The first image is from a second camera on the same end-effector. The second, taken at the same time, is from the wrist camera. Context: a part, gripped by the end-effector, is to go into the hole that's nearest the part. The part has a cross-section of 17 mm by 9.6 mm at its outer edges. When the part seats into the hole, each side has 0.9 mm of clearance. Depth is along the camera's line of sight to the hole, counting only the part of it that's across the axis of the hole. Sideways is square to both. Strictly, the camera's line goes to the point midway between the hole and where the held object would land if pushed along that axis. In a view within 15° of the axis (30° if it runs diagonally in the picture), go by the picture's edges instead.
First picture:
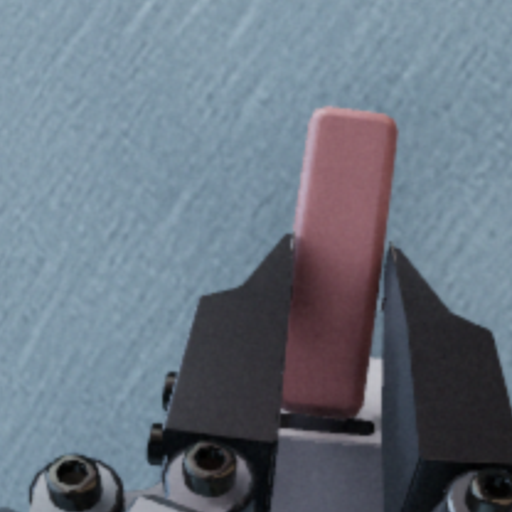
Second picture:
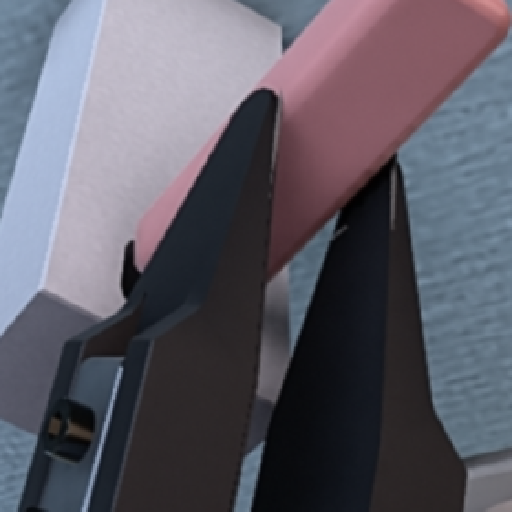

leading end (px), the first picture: (315, 414)
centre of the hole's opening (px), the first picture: (324, 424)
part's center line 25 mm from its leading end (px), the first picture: (333, 281)
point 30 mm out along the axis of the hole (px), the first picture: (336, 262)
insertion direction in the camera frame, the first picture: [-0.07, 1.00, -0.03]
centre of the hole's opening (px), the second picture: (181, 295)
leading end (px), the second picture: (176, 278)
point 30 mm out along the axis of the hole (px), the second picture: (312, 158)
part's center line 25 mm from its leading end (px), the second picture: (291, 154)
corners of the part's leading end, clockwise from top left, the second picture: (129, 229), (221, 279), (225, 328), (129, 278)
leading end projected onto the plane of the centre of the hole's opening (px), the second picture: (170, 285)
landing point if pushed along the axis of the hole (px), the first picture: (314, 422)
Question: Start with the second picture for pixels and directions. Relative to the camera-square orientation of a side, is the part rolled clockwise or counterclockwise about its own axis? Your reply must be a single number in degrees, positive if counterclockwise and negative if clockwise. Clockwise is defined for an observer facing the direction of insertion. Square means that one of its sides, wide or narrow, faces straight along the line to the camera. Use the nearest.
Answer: +30
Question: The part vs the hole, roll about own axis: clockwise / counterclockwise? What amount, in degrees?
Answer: 2° counterclockwise
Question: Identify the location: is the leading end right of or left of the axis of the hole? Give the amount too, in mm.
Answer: 1.9 mm left
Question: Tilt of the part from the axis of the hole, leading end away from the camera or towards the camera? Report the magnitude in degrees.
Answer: 7° towards
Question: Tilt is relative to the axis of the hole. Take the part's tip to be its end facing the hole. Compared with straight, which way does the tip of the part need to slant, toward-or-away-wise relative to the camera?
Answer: Away from the camera
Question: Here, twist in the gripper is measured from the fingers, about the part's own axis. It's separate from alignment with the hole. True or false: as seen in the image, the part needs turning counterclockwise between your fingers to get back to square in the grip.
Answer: True
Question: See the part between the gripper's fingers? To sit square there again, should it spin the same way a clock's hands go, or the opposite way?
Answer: It should spin the opposite way to a clock's hands, by 5°.
